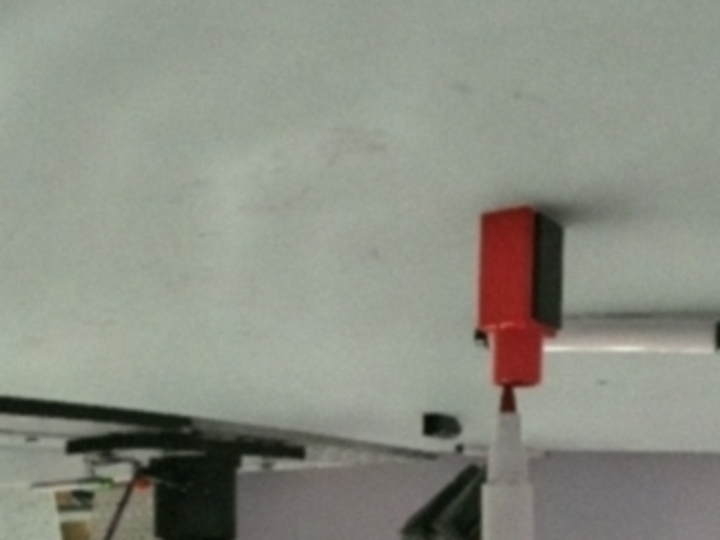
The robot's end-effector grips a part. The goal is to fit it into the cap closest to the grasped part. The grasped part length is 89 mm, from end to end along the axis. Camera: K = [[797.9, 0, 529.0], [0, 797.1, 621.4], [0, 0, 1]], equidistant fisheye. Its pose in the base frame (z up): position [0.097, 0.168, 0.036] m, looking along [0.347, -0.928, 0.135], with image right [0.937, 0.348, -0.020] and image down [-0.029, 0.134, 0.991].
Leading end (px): (508,386)
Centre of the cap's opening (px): (516,384)
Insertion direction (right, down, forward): [0.02, -0.99, -0.14]
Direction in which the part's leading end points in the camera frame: [0.00, -0.99, -0.13]
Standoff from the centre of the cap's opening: 0.8 mm
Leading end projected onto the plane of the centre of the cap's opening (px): (508,381)

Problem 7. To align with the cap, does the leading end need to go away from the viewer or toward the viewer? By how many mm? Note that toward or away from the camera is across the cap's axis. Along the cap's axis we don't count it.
Unclear from this view: somewhere between 6.0 mm toward and 6.0 mm away. I'd look again from closer, or from another side.

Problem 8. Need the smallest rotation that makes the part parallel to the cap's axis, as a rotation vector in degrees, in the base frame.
[0, -1, 0]

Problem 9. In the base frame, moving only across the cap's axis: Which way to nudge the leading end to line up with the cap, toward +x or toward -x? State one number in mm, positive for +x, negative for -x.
2.4
